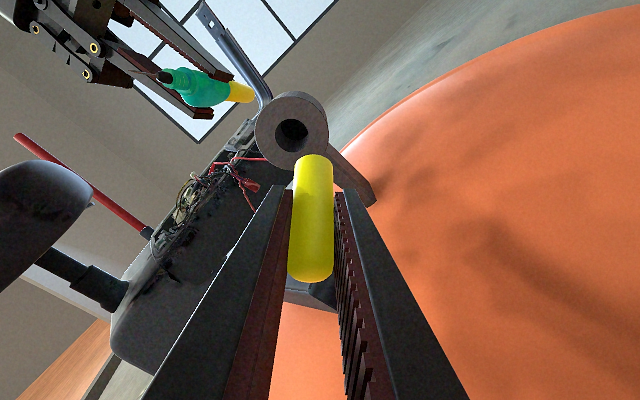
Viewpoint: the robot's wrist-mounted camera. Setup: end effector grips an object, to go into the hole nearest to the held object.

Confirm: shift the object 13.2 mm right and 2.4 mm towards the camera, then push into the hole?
No. That move goes the wrong way. Swing the object's tail end 4° left and 23° towards the camera, pivoting on its leading end. Shift the object 13.2 mm left and 2.4 mm towards the camera. Then slide it straight in.
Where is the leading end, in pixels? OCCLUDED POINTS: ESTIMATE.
[313, 168]
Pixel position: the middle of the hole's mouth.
[291, 136]
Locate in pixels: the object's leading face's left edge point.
[294, 165]
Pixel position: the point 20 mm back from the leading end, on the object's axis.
[312, 204]
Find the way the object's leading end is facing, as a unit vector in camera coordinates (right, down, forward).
[0.01, -0.78, 0.62]
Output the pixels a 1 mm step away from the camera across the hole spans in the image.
1.8
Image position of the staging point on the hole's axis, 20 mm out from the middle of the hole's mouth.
[288, 146]
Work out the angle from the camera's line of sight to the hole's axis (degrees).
15
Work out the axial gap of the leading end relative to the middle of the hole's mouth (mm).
34.8
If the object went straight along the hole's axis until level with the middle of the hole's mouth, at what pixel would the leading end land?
[314, 145]
